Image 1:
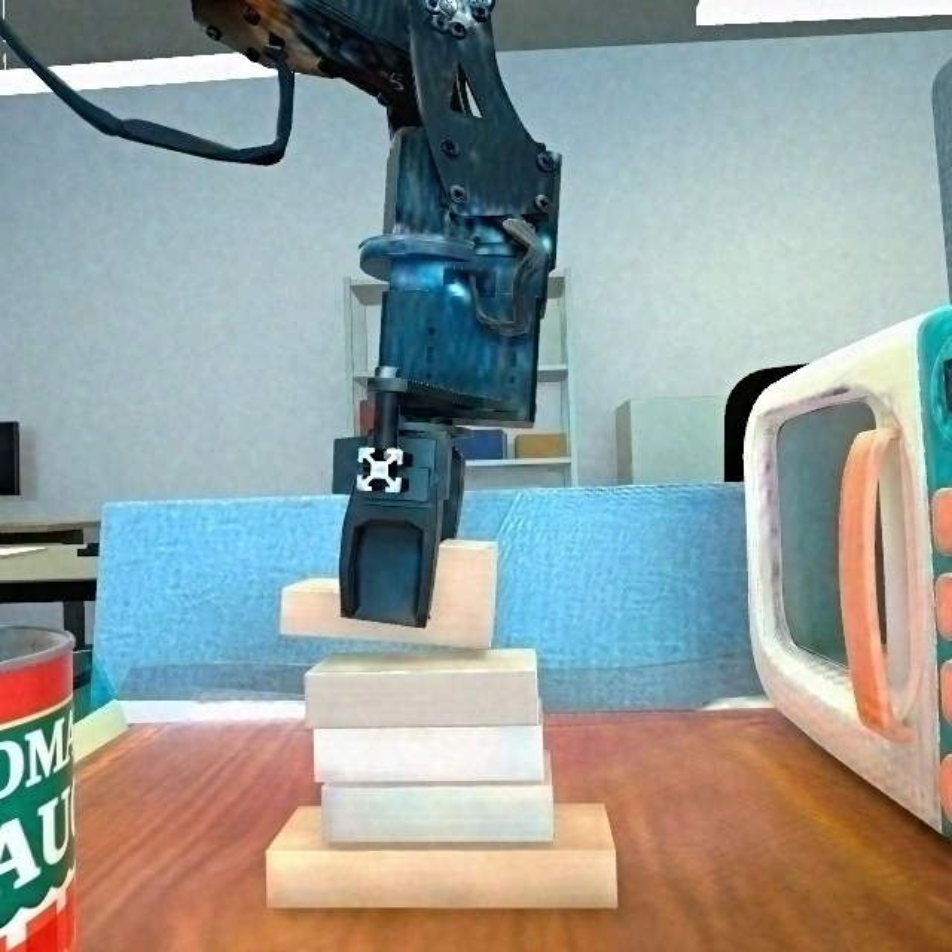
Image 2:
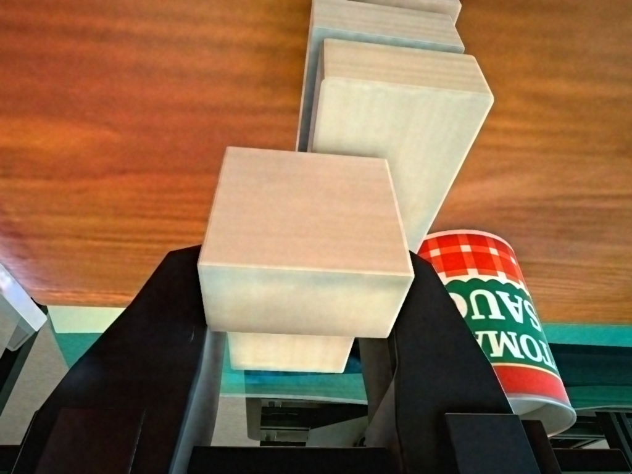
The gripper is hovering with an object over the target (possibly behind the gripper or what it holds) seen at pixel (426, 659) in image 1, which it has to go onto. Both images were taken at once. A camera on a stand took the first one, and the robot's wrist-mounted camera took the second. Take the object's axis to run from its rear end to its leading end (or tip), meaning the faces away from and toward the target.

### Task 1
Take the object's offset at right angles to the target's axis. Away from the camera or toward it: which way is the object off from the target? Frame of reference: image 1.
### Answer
away
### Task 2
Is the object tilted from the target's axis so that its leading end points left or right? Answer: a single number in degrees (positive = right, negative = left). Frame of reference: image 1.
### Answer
-5
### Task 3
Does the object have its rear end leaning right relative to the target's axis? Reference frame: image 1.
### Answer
Yes
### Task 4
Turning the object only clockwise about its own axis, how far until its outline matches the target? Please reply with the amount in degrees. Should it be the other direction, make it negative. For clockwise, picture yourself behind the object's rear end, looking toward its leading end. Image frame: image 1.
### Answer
1
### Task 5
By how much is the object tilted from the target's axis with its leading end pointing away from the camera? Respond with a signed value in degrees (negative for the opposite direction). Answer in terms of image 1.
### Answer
1
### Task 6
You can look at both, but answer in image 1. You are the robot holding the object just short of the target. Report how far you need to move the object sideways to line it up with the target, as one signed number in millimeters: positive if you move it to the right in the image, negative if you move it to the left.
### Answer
+9.6 mm
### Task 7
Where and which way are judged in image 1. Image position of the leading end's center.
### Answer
[391, 633]
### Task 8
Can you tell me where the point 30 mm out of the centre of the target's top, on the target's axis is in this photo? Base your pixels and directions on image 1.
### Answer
[422, 551]
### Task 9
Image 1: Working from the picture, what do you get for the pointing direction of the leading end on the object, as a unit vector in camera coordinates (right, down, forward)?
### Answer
[-0.06, 1.00, -0.02]
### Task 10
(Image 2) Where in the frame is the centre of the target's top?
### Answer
[371, 213]
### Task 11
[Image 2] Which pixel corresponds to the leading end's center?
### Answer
[296, 259]
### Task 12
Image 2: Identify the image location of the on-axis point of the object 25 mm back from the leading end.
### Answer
[294, 357]
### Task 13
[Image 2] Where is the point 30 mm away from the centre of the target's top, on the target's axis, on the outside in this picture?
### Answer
[386, 340]
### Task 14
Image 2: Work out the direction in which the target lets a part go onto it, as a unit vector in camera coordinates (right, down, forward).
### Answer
[-0.01, -0.78, 0.63]
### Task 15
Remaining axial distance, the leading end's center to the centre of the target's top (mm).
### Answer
4.8 mm
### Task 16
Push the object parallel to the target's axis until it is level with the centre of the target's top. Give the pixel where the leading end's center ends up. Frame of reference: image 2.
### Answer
[297, 242]
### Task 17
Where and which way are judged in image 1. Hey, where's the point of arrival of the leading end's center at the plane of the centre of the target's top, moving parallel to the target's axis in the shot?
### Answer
[392, 649]
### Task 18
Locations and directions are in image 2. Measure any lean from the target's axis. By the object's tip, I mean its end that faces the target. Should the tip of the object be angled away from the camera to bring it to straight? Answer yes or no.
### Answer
no
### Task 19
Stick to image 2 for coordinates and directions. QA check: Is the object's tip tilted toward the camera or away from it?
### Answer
The tip is tilted 5° away from the camera.
